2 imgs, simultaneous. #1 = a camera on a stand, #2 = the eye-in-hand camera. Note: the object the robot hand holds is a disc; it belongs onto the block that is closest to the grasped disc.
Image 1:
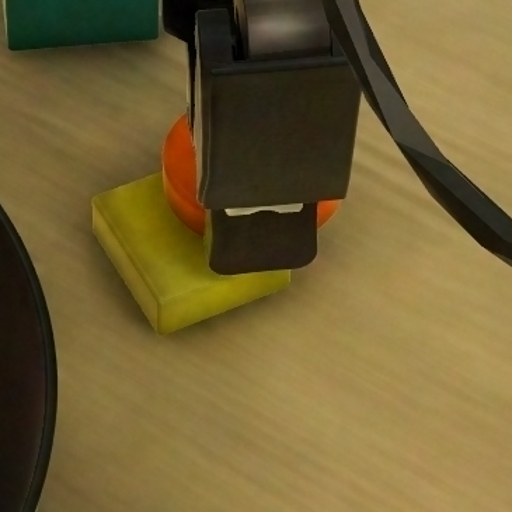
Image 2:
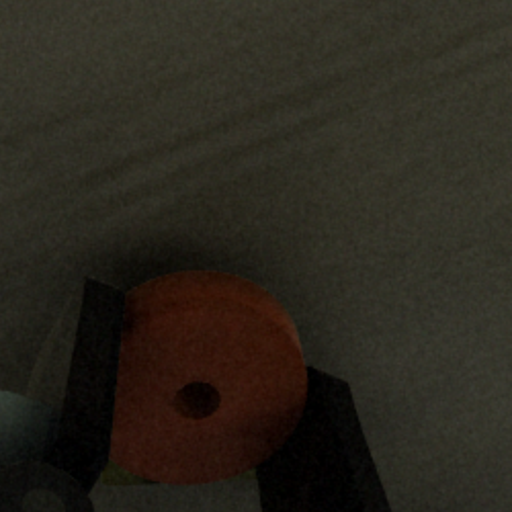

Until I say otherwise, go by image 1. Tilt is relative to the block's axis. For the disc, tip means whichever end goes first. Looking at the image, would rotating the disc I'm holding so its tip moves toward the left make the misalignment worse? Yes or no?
No
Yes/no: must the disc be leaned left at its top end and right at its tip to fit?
no
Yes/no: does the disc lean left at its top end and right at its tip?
yes
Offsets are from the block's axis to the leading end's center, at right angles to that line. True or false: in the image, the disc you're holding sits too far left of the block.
False
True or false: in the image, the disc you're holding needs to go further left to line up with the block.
True
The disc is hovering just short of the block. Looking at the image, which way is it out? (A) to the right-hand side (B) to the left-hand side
A
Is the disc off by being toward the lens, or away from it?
Away from the lens, 9 mm.
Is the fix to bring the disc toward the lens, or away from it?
Toward the lens, 9 mm.
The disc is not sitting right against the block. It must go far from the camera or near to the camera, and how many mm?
Near to the camera, by 9 mm.
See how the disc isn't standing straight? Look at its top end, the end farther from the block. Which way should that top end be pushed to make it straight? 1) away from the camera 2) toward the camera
2
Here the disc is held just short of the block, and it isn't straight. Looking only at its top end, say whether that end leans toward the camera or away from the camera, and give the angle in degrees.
Away from the camera, 3°
